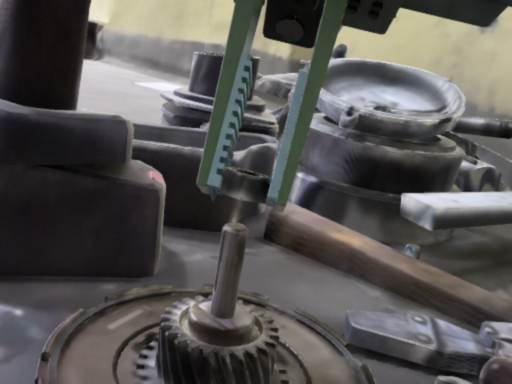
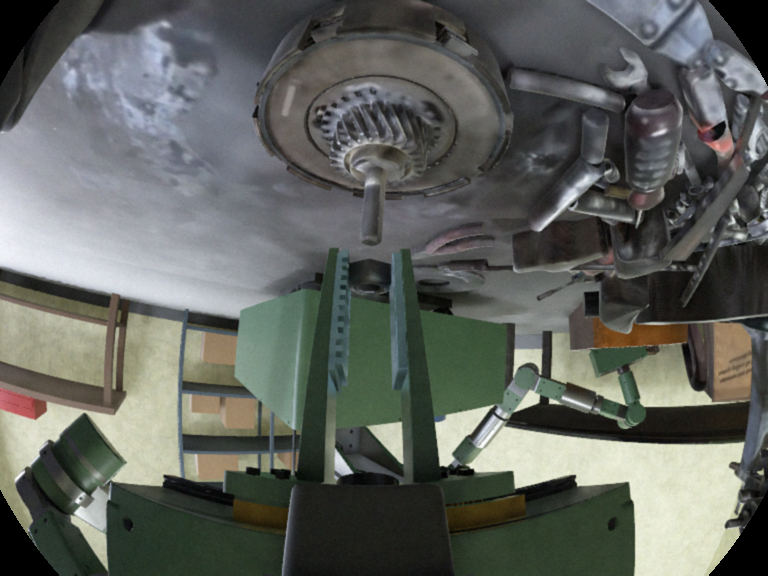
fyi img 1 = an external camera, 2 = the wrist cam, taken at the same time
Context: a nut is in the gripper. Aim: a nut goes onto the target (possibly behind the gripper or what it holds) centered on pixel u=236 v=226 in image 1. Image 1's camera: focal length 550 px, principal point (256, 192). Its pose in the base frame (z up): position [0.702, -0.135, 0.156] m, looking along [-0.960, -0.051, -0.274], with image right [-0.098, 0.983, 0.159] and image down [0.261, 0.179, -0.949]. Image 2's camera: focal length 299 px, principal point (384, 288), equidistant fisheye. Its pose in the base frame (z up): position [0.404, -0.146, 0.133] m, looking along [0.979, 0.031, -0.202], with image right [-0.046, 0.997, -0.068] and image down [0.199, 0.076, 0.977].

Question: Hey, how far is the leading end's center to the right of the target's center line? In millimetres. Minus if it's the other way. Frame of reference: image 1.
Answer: 0.6
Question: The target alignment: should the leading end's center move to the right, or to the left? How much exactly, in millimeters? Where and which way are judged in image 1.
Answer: 0.6 mm left
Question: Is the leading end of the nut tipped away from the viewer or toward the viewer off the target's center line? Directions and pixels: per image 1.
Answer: toward
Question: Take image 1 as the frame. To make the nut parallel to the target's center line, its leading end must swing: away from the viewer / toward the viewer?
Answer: away
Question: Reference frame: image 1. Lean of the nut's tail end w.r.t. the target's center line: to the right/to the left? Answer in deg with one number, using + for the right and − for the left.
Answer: 4
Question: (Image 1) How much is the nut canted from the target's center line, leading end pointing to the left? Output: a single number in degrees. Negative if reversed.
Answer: 4
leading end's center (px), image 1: (242, 196)
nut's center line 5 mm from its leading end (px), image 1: (246, 182)
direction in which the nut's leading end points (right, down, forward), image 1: [-0.24, 0.96, 0.14]
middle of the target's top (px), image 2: (370, 242)
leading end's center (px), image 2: (369, 268)
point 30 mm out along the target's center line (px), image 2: (364, 316)
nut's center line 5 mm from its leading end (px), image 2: (369, 280)
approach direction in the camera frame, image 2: [0.07, -0.98, 0.20]
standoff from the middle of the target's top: 11.2 mm
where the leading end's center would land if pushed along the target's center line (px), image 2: (371, 242)
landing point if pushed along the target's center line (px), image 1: (237, 225)
